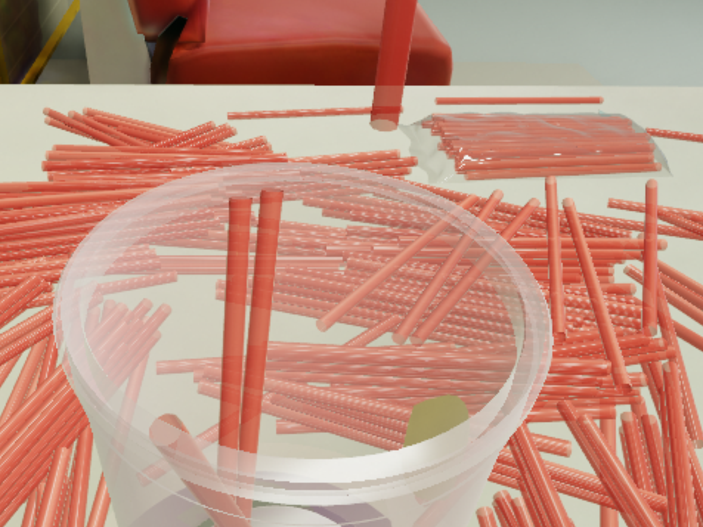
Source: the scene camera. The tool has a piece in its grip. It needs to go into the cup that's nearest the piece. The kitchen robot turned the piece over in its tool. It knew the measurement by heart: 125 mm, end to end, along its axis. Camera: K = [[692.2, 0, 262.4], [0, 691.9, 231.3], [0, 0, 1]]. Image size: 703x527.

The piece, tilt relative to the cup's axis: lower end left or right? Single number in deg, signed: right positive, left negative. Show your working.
Lower end at (383, 125)
20 mm back along its center line: (398, 24)
If it were straight, that would be at (397, 24)
The difference has a component of 1.0 px right
At about 5.63 px/mm, that's 1.0 / 5.63 = 0.2 mm
Its tail end leans asin(0.2 / 20) = 1° that way, so its lower end points left
=> -1
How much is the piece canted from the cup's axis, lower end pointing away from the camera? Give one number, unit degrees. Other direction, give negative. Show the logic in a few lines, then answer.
Lower end at (383, 125)
20 mm back along its center line: (398, 24)
If it were straight, that would be at (397, 24)
The difference has a component of 0.3 px towards the camera
At about 1.76 px/mm, that's 0.3 / 1.76 = 0.2 mm
Its tail end leans asin(0.2 / 20) = 1° that way, so its lower end points away from the camera
=> +1
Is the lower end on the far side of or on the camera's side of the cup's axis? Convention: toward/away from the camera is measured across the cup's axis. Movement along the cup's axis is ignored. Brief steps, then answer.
Lower end at (383, 125), cup at (300, 277)
Gap along the axis ≈ 23.9 mm
Pushed straight in, it lands at (370, 225)
Its miss has a component of 58.5 px away from the camera
Scale that way ≈ 2.85 px/mm
Offset = 58.5 / 2.85 = 20.5 mm
=> Far side
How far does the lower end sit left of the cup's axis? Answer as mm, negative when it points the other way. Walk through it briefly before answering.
Lower end at (383, 125), cup at (300, 277)
Gap along the axis ≈ 23.9 mm
Pushed straight in, it lands at (370, 225)
Its miss has a component of 64.0 px right
Scale that way ≈ 4.9 px/mm
Offset = 64.0 / 4.9 = 13.1 mm
=> -13.1
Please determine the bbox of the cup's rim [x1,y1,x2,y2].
[79, 170, 526, 457]
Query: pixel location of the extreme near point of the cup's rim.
(271, 455)
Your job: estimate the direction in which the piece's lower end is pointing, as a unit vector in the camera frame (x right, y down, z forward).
[-0.03, 0.82, 0.58]
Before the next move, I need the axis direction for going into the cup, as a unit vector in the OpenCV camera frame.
[-0.02, 0.82, 0.57]
